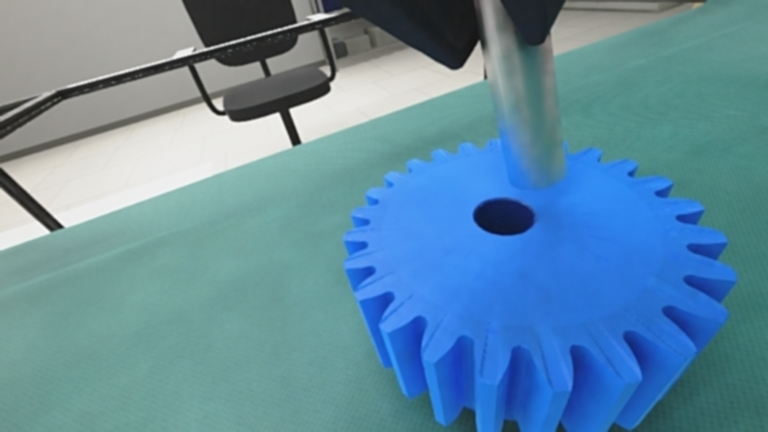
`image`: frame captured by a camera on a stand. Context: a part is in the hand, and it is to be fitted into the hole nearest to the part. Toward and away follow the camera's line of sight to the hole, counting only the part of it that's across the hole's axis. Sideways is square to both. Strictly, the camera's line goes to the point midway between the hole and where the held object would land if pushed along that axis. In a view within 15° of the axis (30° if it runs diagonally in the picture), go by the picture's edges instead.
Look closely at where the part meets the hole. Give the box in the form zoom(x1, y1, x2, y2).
zoom(420, 0, 740, 320)
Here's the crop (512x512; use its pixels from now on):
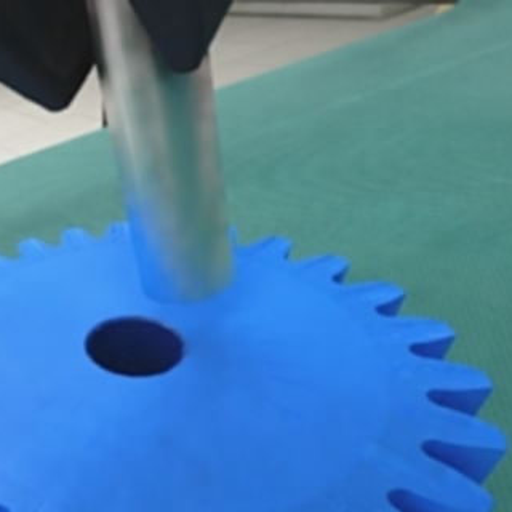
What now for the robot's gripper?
Swing the part's rear end 13° right and 7° toward the camera, pivoting on its lower end. Move the part 6.5 mm left and 4.0 mm toward the camera. Then guide it straight in.
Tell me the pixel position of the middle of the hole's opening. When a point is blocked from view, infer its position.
(134, 344)
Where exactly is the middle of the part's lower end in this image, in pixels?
(187, 284)
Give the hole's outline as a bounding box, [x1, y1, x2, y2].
[88, 317, 182, 374]
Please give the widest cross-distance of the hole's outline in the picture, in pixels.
94 px
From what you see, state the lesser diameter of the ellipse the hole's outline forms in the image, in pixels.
57 px
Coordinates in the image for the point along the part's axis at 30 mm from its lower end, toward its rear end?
(150, 58)
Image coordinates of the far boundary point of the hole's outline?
(138, 317)
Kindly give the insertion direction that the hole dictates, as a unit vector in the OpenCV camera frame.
[0.19, 0.77, 0.61]
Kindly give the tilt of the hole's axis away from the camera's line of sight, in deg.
50°
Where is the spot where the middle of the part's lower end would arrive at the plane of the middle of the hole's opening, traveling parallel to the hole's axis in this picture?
(181, 330)
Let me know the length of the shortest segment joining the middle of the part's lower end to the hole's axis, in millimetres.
7.6 mm
